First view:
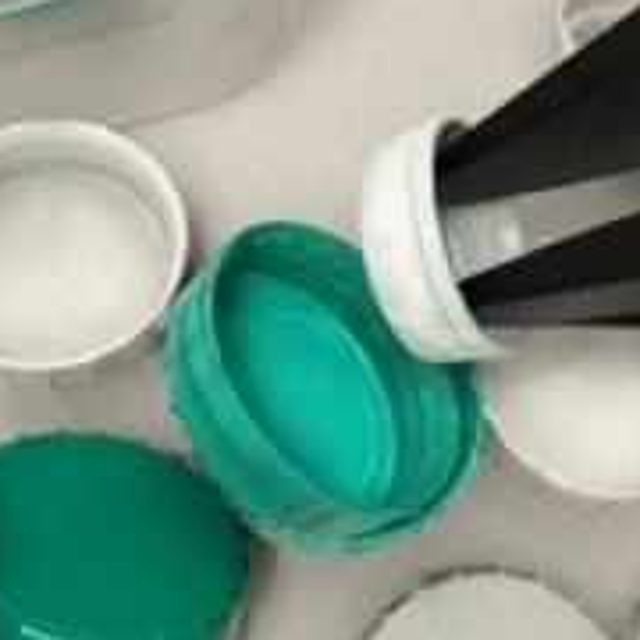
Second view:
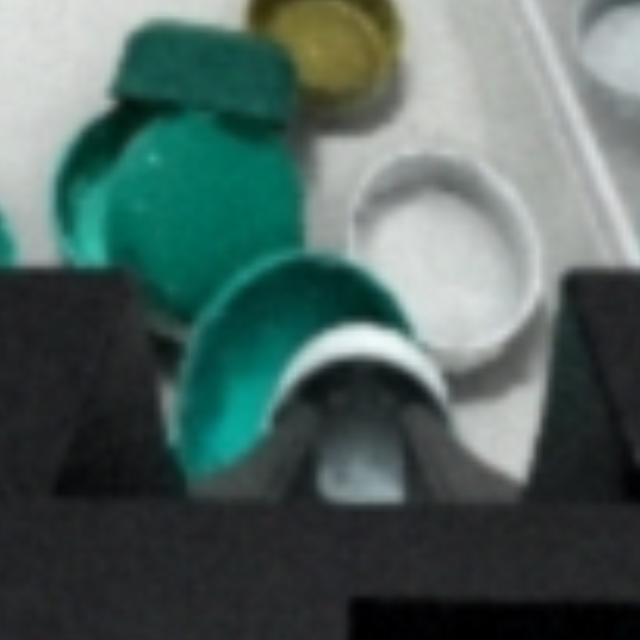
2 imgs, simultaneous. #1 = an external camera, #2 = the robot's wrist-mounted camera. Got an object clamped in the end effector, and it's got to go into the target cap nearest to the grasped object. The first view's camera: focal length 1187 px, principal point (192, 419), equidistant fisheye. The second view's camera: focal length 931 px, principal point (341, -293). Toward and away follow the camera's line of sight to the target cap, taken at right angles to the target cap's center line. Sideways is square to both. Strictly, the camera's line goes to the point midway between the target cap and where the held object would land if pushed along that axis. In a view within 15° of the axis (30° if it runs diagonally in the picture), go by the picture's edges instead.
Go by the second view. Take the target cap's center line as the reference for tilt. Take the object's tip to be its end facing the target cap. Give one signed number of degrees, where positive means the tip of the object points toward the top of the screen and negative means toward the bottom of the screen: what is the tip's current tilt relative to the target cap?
15
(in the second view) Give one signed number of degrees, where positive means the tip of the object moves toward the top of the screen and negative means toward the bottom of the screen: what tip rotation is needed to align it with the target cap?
-15
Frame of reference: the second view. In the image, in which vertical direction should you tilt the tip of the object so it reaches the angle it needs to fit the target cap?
Down
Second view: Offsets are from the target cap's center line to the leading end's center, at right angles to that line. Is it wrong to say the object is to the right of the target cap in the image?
No
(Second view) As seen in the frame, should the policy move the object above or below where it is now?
Below
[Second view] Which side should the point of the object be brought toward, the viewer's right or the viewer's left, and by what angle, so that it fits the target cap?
The viewer's left, 15°
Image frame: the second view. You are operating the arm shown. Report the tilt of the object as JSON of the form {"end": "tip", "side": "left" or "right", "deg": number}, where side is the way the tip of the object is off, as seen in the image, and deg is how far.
{"end": "tip", "side": "right", "deg": 15}
